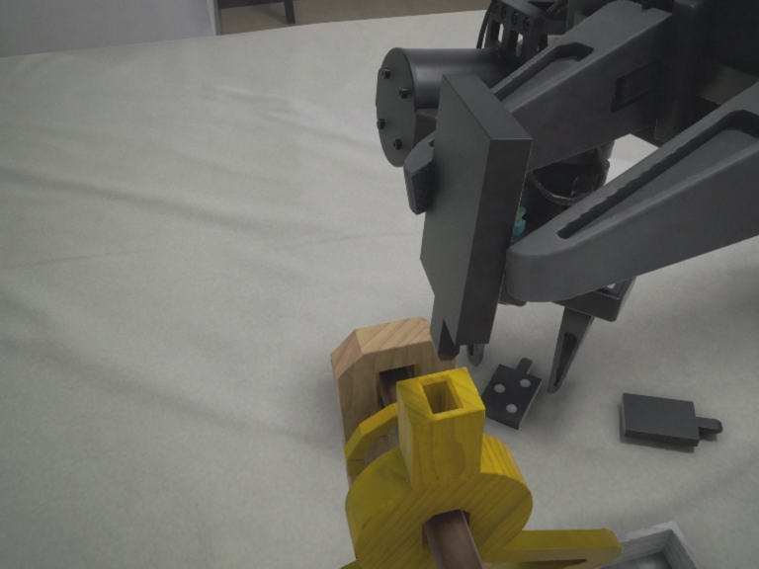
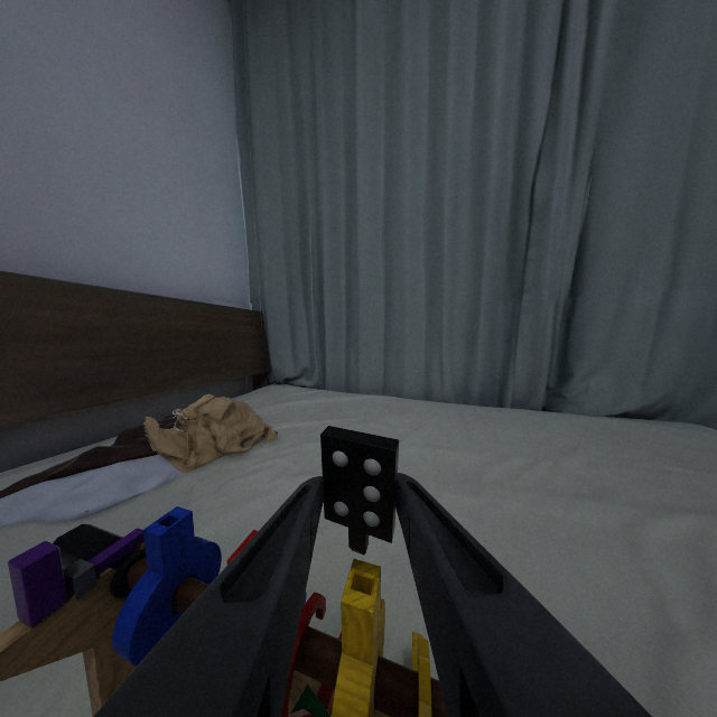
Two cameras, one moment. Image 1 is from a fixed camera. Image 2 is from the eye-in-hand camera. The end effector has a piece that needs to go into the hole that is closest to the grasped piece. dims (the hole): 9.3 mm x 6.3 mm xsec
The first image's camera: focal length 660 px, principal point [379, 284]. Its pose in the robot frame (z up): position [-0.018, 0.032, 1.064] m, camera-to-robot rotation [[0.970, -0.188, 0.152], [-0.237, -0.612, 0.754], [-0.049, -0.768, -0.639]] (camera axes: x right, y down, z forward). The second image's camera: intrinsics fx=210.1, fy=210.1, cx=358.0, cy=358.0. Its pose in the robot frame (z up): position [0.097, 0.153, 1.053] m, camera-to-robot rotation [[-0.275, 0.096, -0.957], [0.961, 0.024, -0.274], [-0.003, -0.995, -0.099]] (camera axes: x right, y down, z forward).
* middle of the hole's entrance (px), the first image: [439, 394]
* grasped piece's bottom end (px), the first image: [442, 352]
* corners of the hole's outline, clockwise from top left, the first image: [419, 382], [447, 376], [460, 407], [431, 413]
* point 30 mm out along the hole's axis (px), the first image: [441, 299]
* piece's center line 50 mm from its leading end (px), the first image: [477, 141]
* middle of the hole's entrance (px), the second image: [362, 582]
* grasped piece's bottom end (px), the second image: [358, 549]
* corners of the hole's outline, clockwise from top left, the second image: [354, 570], [374, 576], [371, 594], [349, 587]
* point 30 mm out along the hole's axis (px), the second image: [362, 521]
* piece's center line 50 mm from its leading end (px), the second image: [358, 452]
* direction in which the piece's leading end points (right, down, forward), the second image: [0.00, 0.97, 0.23]
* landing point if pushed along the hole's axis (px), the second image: [358, 581]
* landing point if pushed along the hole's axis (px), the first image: [442, 399]
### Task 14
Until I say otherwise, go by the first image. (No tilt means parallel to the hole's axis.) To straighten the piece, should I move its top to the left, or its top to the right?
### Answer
Top to the left
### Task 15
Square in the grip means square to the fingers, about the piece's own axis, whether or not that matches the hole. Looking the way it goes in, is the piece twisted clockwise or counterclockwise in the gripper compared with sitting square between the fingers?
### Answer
It's twisted clockwise in the gripper.
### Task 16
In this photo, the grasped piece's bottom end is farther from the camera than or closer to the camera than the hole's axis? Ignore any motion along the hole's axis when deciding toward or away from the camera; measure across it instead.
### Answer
closer
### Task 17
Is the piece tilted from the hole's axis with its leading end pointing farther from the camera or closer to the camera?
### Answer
closer
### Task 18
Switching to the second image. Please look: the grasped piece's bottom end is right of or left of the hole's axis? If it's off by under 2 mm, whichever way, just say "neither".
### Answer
neither
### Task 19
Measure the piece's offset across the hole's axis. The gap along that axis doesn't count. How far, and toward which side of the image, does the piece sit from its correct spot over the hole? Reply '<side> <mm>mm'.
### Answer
left 2mm
